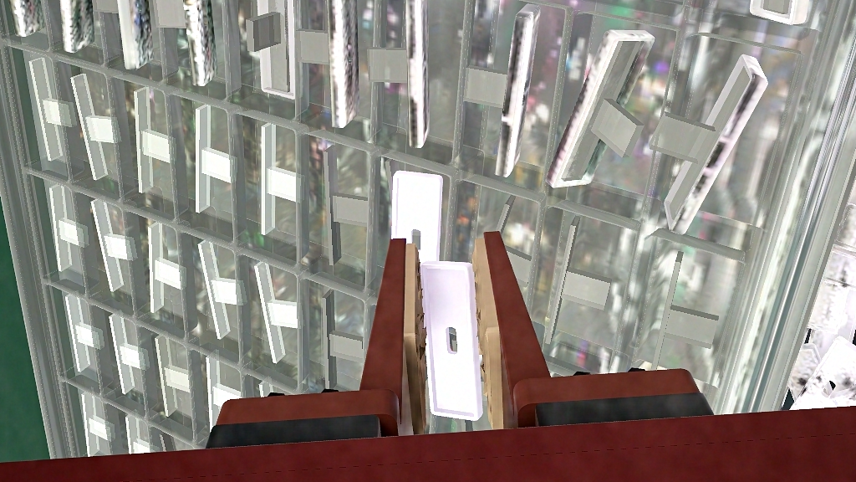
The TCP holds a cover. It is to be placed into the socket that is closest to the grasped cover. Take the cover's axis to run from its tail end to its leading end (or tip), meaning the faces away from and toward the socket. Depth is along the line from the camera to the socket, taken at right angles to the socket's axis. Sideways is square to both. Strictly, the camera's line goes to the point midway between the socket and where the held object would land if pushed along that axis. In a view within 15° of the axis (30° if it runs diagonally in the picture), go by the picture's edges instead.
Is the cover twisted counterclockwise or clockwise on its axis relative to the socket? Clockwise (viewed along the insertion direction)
Counterclockwise
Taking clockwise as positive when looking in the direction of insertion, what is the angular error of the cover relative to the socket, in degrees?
-14°
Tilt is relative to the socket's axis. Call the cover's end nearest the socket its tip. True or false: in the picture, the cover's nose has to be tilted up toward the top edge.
True
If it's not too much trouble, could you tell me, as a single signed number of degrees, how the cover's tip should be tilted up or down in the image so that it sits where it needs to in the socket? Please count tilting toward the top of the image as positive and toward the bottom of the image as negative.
+3°
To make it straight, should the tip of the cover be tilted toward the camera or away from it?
The tip should be tilted 10° toward the camera.
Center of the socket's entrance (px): x=488, y=267
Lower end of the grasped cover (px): x=454, y=338
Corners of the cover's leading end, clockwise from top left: x=424, y=259, x=474, y=262, x=484, y=415, x=436, y=409
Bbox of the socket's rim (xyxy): [443, 178, 539, 351]
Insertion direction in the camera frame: [0.50, -0.39, 0.78]
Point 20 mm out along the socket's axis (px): x=448, y=304
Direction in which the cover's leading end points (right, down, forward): [0.44, -0.24, 0.86]
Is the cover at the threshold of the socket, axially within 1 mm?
No
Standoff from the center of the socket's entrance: 22.1 mm
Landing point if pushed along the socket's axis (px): x=497, y=295
